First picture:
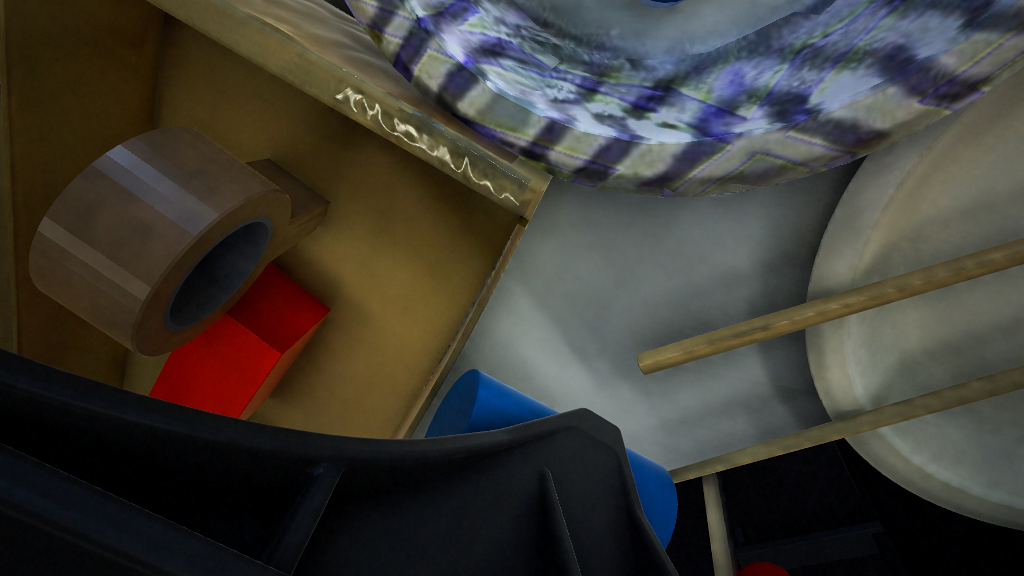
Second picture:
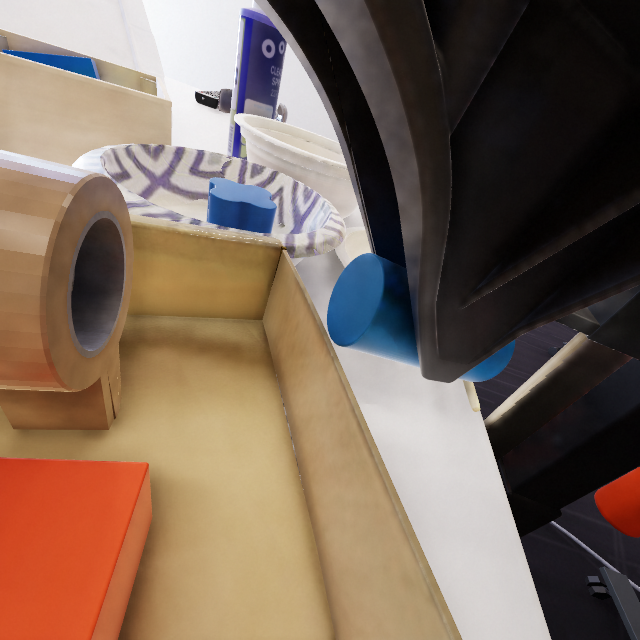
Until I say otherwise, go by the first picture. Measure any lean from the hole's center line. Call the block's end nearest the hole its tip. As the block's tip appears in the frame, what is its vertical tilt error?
Tip tilted down
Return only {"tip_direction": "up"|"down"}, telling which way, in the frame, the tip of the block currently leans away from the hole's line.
{"tip_direction": "down"}
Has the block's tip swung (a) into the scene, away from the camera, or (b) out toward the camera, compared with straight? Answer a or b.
b
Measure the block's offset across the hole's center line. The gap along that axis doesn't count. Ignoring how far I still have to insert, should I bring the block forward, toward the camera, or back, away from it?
I should bring it back.
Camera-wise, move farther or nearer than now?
Farther
